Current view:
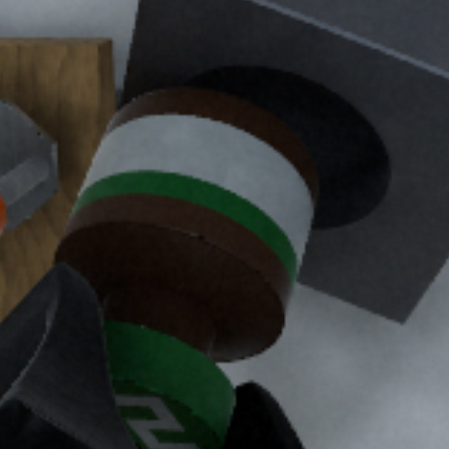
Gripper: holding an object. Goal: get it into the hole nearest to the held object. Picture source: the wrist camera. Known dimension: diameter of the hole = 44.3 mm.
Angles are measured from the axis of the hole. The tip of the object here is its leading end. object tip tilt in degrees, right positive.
-4
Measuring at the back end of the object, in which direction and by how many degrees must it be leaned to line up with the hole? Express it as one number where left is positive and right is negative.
+4°
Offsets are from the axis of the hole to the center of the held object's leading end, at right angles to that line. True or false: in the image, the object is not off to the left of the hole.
False
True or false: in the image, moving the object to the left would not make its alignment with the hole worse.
False
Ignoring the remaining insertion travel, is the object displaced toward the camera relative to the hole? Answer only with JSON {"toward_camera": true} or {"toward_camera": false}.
{"toward_camera": false}
